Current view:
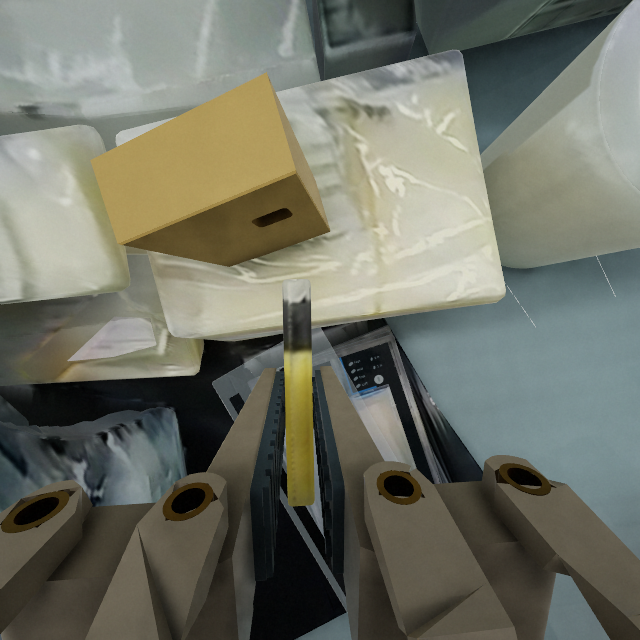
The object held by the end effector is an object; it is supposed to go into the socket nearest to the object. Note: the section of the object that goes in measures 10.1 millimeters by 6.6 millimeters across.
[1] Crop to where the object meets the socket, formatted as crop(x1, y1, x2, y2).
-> crop(160, 180, 360, 380)
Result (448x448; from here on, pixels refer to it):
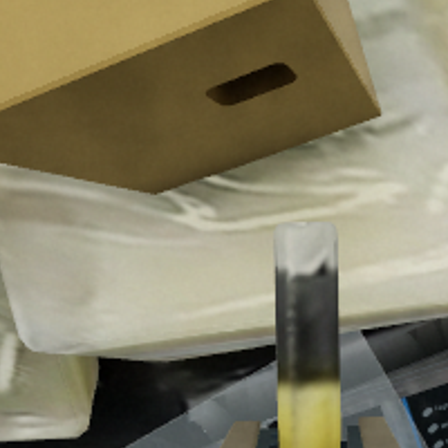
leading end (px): (305, 222)
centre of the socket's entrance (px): (252, 85)
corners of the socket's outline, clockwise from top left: (199, 92), (282, 60), (300, 79), (225, 108)
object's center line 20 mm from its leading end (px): (308, 348)
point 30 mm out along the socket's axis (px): (309, 274)
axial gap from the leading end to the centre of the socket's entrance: 22 mm
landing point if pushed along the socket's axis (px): (265, 89)
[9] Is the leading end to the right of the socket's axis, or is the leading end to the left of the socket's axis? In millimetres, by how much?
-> right, 2 mm
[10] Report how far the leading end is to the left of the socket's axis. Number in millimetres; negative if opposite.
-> -2
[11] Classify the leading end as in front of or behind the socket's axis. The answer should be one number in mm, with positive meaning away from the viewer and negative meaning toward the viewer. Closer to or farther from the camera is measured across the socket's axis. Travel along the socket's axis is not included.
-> 3
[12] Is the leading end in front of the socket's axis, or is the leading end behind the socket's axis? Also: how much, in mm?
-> behind, 3 mm
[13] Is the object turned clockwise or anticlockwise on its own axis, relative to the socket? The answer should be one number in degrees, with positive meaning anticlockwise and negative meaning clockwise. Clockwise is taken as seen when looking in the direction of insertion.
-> -14
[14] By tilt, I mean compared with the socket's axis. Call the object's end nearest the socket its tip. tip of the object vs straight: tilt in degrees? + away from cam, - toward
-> -3°
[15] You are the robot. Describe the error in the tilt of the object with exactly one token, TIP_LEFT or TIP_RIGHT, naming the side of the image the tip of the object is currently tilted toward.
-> TIP_RIGHT
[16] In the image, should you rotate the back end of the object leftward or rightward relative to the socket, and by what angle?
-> Rightward, 16°
